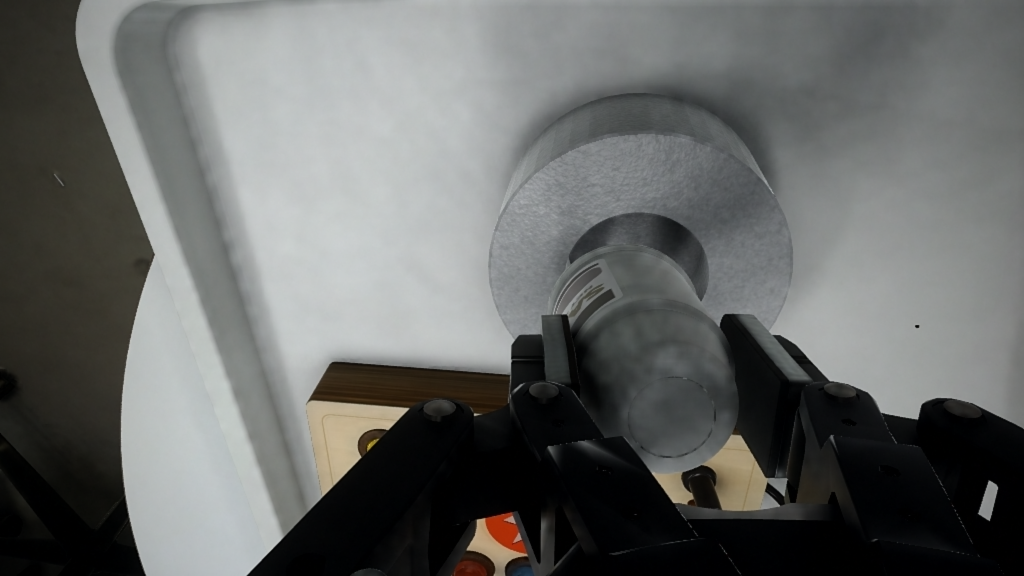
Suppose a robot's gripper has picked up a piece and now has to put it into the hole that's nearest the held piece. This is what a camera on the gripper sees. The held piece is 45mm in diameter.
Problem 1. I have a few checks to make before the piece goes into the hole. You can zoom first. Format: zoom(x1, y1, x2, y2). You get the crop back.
zoom(330, 56, 850, 576)
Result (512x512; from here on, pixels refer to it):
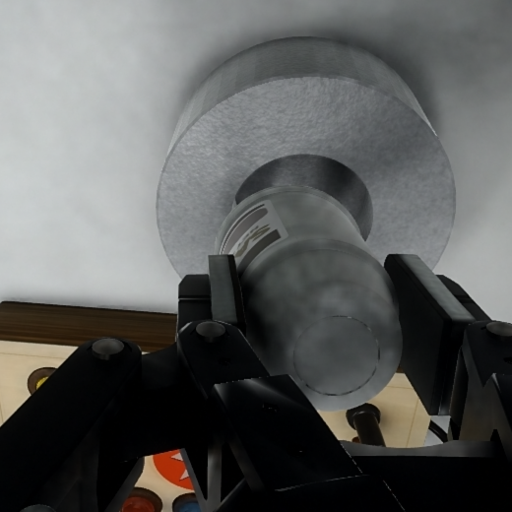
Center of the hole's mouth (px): x=301, y=218
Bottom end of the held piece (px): x=287, y=258
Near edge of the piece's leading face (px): x=279, y=184
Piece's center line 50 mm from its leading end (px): x=320, y=319
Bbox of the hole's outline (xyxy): [231, 153, 373, 276]
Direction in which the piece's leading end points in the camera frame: [0.01, -0.24, 0.97]
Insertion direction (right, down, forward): [0.12, -0.50, 0.86]
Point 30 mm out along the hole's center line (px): x=305, y=267
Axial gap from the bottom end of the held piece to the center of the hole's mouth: 26.9 mm
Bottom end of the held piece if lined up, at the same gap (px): x=304, y=261
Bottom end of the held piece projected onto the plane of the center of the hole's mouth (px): x=285, y=215
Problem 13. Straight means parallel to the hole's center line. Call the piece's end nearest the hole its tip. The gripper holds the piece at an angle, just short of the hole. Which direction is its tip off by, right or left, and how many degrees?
Left, 8.2 degrees
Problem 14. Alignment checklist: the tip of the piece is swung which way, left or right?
left
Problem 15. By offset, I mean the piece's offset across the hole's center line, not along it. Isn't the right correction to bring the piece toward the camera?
No
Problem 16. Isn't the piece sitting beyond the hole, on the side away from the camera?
No
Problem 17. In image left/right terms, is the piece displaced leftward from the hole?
Yes
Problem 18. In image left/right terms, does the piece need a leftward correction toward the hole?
No
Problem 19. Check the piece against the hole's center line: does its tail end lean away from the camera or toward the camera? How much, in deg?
Toward, 15.2°
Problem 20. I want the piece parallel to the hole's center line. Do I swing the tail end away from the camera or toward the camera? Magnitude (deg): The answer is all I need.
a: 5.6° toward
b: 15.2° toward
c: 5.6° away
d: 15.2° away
d
